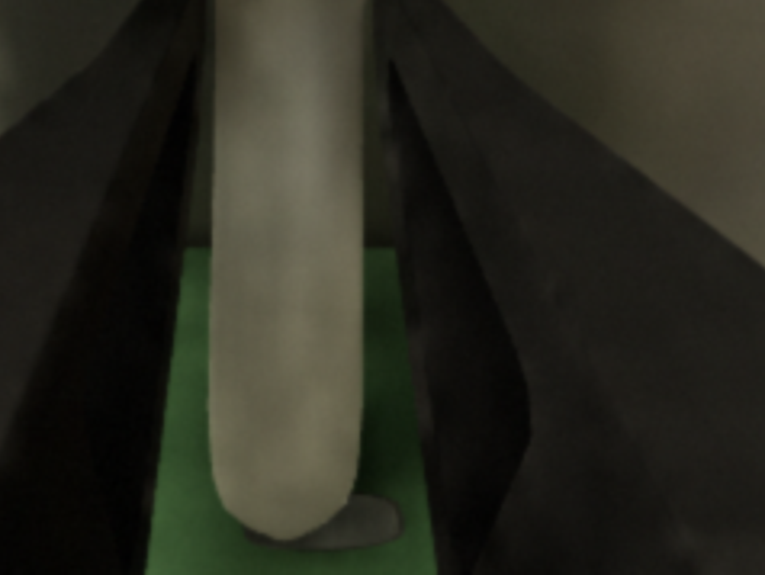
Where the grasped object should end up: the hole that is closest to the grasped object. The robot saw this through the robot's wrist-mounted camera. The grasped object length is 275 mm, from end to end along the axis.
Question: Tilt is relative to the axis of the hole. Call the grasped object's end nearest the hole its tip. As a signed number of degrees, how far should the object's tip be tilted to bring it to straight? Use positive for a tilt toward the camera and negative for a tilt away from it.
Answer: +5.8°
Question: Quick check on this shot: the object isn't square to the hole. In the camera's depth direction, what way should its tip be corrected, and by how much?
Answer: Toward the camera, 5.8°
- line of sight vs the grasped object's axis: 32.0°
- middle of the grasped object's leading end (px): (284, 513)
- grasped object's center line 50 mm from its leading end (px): (287, 286)
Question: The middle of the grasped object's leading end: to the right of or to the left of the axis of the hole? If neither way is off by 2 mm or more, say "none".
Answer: left
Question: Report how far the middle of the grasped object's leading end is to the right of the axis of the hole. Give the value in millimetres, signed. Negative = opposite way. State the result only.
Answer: -7.0
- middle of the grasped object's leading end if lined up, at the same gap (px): (323, 514)
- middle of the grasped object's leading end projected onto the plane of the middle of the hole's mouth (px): (284, 518)
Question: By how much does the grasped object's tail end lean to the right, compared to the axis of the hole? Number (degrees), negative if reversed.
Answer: 0.0
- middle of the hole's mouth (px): (323, 520)
